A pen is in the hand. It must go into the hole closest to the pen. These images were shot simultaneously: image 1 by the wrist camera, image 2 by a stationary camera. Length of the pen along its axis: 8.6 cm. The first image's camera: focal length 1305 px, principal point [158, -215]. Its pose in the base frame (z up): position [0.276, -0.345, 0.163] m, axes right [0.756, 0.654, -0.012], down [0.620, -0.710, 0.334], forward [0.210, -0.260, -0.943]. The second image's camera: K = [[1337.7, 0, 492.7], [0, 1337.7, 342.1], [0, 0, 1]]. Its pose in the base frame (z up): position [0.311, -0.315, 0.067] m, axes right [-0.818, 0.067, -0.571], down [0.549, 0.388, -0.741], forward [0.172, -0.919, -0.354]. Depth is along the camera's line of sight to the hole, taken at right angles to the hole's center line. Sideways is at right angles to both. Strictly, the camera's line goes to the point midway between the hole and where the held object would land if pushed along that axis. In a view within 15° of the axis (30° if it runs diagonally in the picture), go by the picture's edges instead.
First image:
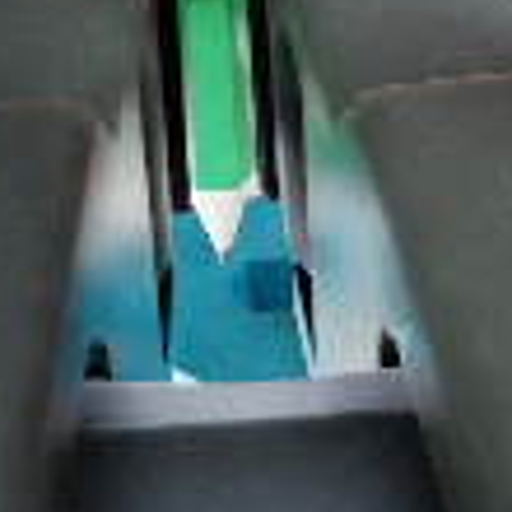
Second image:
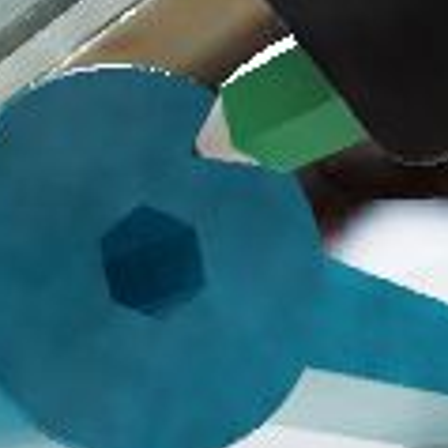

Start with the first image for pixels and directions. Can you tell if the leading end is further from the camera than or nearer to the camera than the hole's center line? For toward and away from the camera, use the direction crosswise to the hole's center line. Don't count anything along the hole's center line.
Nearer
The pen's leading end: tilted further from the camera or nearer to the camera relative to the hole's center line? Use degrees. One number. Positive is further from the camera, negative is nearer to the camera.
-0.1
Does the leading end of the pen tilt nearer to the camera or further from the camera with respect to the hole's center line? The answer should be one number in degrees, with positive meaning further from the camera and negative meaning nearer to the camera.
-0.1
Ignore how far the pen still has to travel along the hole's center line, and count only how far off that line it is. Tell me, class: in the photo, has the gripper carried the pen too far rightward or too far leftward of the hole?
It has carried it too far leftward.
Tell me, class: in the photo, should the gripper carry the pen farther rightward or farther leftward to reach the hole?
It should carry it farther rightward.
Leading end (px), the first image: [224, 264]
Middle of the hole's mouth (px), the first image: [268, 284]
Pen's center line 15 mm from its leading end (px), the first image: [215, 136]
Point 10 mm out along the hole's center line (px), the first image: [263, 205]
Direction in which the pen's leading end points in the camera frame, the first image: [0.08, 0.94, 0.33]
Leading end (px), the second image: [191, 153]
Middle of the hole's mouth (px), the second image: [154, 262]
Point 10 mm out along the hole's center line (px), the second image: [217, 238]
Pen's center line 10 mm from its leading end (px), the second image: [261, 118]
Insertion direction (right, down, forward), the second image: [-0.63, 0.12, 0.77]
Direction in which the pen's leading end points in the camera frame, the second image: [-0.63, 0.12, 0.77]
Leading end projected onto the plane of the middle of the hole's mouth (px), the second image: [148, 174]
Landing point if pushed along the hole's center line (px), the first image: [228, 321]
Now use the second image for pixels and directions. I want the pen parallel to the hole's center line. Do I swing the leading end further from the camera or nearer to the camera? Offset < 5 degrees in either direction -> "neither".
neither
